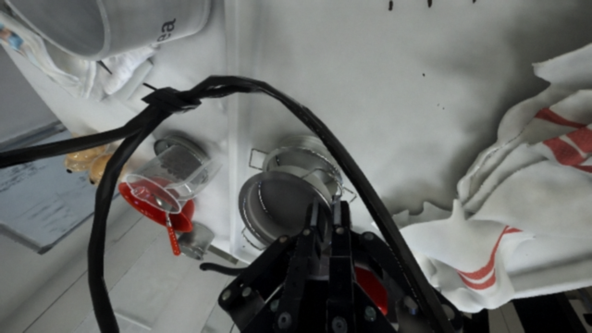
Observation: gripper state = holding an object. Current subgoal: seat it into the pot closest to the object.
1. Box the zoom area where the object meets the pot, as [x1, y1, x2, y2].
[220, 130, 350, 260]
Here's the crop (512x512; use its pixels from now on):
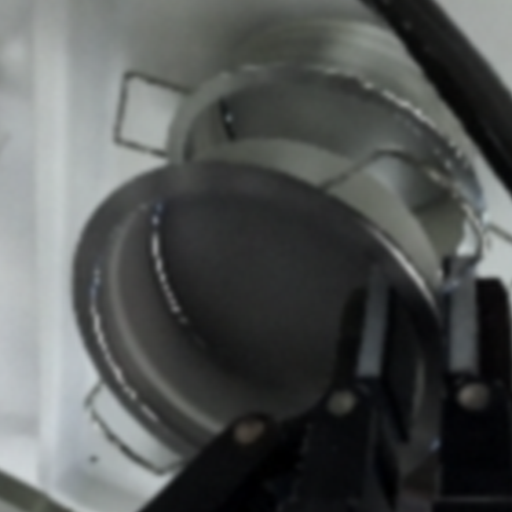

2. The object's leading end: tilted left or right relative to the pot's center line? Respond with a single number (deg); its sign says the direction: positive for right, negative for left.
6

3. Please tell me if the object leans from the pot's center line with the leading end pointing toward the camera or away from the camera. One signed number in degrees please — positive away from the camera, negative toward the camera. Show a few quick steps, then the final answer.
If it were straight, the object would be seen about 56° from end-on
It's seen about 40° from end-on
Its tail end leans 56 - 40 = 16° toward the camera, so its leading end points away from the camera
Final answer: 16

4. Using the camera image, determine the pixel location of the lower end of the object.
[290, 277]

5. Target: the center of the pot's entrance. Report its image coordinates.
[317, 200]

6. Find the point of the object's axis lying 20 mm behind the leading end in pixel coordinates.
[263, 321]

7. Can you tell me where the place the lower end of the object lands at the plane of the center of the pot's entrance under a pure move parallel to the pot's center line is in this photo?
[319, 201]
